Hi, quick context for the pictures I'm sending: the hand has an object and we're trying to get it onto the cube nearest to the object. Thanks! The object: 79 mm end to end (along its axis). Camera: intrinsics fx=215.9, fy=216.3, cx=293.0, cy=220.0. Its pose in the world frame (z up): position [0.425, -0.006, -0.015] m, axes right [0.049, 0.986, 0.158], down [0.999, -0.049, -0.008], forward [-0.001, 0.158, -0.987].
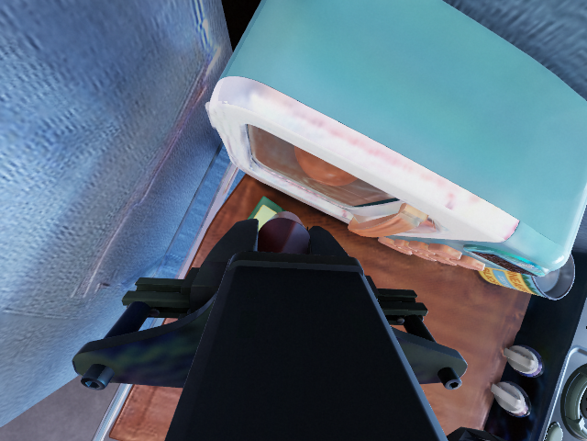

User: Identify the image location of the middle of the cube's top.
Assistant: [268, 228]

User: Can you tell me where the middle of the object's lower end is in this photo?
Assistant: [285, 228]

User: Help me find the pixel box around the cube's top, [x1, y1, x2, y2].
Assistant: [242, 203, 293, 253]

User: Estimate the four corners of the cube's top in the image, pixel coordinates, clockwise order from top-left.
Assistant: [262, 203], [293, 223], [274, 253], [242, 234]

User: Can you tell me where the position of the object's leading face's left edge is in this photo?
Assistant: [267, 228]

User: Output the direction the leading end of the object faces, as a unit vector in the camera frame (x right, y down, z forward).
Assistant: [-0.02, -0.08, 1.00]

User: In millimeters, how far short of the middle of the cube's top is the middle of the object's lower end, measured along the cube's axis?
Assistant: Can't tell exactly from nearly end-on: about 3 to 21 mm. A look from the side would settle it.

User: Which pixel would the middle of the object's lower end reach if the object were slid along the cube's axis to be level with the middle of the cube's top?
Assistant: [283, 228]

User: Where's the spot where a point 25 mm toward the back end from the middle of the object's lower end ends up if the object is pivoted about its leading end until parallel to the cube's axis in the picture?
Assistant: [289, 229]

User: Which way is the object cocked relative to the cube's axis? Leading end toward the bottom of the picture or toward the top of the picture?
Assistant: up

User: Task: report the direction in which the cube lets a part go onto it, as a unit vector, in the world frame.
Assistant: [0.00, 0.00, -1.00]

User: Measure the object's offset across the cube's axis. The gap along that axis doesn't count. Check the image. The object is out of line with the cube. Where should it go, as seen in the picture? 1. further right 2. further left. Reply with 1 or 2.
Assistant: 2

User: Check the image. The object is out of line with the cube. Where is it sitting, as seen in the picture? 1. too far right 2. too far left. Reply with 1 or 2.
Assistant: 1

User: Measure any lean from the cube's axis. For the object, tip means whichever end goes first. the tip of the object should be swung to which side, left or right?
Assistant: left

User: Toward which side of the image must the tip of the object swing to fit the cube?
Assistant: Left

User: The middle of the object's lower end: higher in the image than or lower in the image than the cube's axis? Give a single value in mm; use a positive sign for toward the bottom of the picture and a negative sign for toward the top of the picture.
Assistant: -0.3

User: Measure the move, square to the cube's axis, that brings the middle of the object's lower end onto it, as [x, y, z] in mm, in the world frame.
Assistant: [-0.3, -12.4, 0.0]

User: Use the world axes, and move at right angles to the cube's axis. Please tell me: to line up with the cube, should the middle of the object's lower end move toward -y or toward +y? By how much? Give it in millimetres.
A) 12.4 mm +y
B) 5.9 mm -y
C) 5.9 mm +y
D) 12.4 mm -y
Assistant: D

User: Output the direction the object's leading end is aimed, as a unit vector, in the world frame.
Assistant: [-0.08, 0.14, -0.99]
